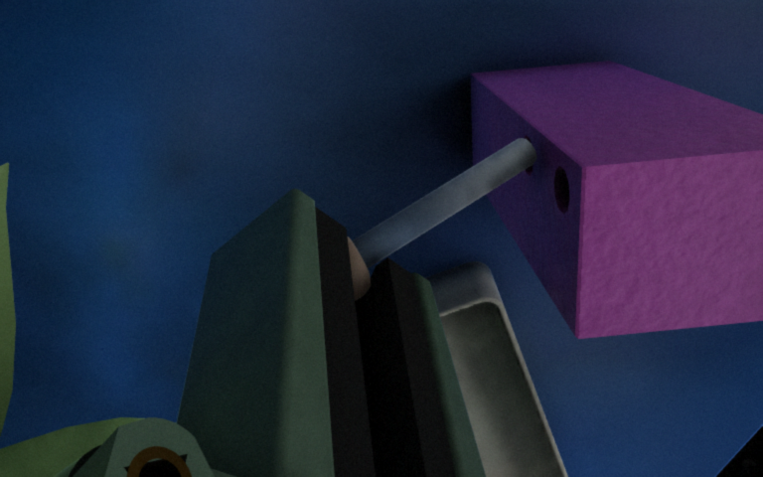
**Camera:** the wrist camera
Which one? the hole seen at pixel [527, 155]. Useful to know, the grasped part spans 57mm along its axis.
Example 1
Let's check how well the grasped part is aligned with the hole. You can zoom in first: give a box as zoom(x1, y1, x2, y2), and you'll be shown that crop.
zoom(390, 50, 600, 260)
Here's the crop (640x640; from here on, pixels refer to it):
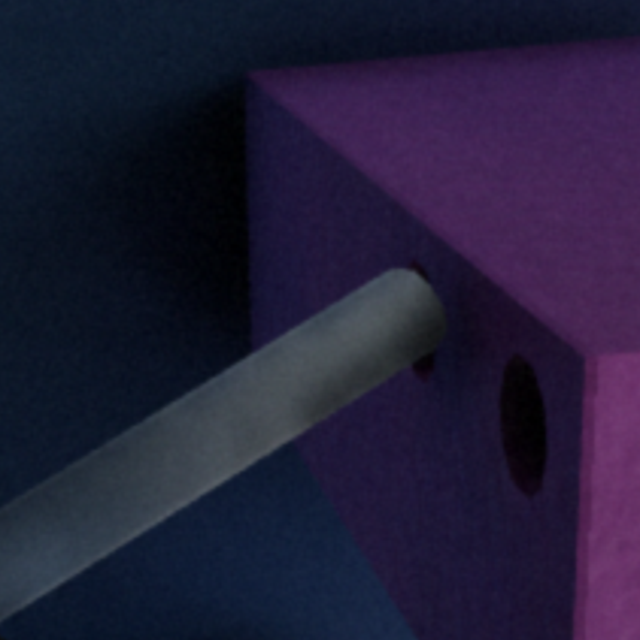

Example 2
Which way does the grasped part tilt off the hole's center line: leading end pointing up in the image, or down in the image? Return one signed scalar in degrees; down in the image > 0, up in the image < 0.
-24

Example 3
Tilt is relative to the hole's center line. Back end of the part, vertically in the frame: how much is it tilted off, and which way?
24°, down

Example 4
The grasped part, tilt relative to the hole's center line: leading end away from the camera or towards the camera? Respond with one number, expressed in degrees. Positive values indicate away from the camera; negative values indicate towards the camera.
+12

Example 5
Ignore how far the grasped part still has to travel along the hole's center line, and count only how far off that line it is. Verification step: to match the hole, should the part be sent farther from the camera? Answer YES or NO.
YES

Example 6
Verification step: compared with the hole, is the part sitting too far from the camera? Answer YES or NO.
NO
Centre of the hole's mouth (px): (419, 321)
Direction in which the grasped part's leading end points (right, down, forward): [0.85, -0.51, 0.17]
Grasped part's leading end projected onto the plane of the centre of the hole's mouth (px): (452, 299)
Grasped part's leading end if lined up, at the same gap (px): (393, 323)
